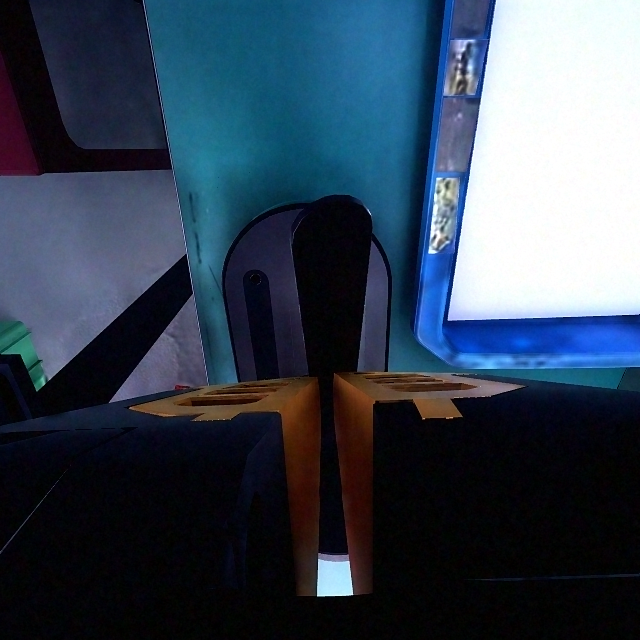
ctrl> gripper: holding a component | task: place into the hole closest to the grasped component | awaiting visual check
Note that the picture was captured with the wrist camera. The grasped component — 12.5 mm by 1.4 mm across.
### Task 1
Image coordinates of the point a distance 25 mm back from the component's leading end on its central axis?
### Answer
(333, 421)
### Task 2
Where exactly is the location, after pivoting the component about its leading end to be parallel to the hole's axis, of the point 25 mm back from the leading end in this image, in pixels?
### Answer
(333, 415)
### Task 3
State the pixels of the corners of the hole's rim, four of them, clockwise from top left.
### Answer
(314, 457), (356, 455), (357, 471), (314, 473)
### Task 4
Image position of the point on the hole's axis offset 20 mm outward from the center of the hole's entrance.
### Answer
(335, 446)
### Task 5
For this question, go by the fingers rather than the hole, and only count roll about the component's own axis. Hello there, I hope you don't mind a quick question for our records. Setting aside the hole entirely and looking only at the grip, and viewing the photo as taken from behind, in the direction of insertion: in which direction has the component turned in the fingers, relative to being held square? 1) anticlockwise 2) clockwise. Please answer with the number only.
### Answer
1
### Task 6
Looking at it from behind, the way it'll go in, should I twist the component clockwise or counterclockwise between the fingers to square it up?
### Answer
clockwise
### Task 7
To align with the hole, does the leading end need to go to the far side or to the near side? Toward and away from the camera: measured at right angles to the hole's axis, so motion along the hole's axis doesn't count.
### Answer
Near side
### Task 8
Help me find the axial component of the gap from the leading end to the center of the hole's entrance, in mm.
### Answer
11
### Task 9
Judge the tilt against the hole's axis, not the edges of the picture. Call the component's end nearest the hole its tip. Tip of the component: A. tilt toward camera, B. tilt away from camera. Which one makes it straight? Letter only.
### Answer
A
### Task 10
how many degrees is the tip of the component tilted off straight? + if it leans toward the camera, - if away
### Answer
-5°
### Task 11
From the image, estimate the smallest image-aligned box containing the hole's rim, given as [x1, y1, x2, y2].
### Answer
[314, 455, 357, 473]
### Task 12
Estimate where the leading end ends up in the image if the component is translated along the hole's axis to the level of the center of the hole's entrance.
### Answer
(334, 452)
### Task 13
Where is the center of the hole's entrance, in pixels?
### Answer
(335, 464)
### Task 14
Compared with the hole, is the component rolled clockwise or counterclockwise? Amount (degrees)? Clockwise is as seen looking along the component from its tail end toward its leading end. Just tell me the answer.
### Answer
14° counterclockwise
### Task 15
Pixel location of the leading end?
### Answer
(334, 442)
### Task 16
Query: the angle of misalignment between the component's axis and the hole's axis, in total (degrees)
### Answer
5
